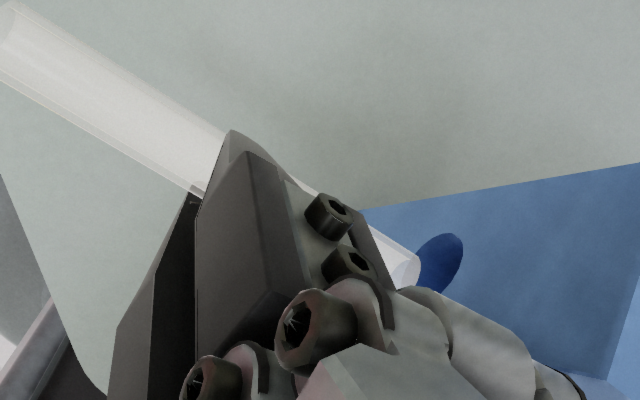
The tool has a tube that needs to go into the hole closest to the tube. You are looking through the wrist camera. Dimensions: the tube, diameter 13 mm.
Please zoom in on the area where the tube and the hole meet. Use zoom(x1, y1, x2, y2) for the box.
zoom(320, 210, 480, 370)
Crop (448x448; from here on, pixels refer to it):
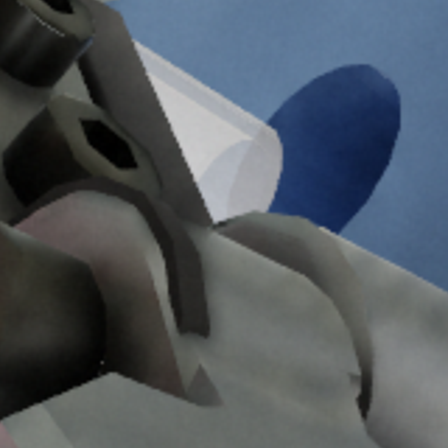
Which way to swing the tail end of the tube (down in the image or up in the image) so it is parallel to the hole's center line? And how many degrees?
up, 4°
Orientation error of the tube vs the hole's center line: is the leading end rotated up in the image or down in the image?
up
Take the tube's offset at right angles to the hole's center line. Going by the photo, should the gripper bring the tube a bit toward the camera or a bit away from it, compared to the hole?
A bit toward the camera, 3.5 mm.
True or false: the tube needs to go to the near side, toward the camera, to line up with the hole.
True
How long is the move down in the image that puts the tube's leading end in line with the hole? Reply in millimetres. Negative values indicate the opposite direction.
-5.9
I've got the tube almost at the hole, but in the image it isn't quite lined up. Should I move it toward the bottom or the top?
top
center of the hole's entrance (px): (309, 163)
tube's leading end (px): (224, 196)
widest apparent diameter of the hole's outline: 236 px
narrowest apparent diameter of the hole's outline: 126 px
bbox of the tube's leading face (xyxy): [170, 123, 282, 273]
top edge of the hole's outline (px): (379, 67)
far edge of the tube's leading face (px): (193, 171)
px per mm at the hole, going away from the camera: 7.2
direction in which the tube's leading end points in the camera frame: [0.81, 0.51, 0.30]
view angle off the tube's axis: 61°
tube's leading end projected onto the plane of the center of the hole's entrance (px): (244, 210)
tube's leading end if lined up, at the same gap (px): (289, 148)
